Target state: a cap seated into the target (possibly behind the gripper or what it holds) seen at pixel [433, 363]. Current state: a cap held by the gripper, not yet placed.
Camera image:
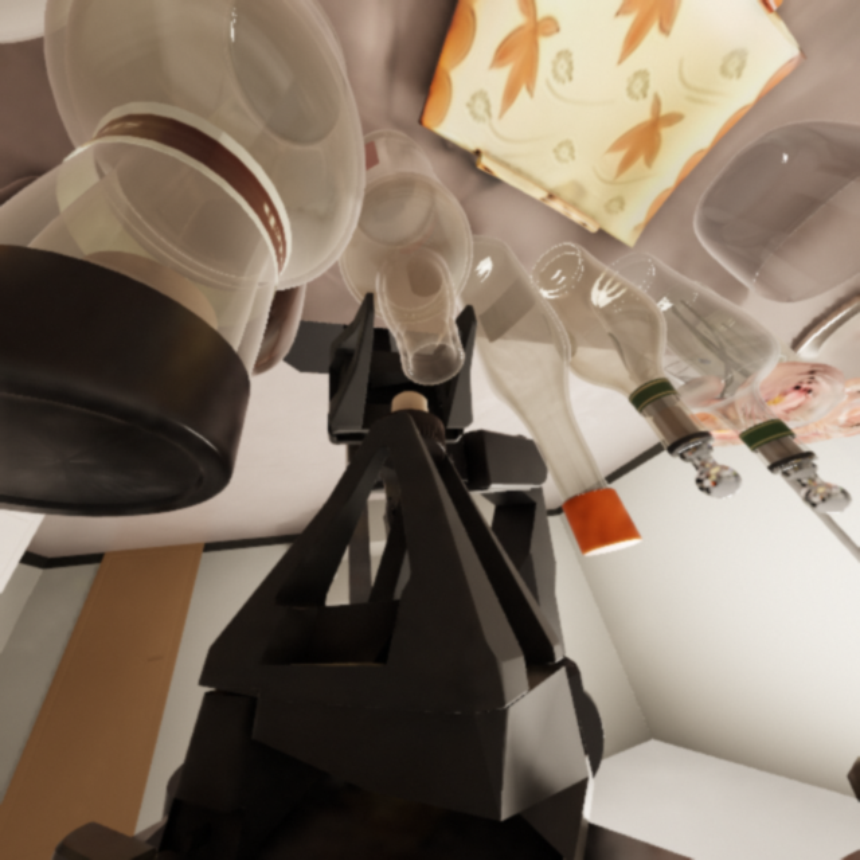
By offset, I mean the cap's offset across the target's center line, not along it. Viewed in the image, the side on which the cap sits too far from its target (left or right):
Left

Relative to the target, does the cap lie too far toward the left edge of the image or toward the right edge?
It lies too far toward the left edge.

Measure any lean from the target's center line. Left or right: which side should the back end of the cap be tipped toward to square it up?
Right

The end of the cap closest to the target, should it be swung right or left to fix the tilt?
It should be swung left.
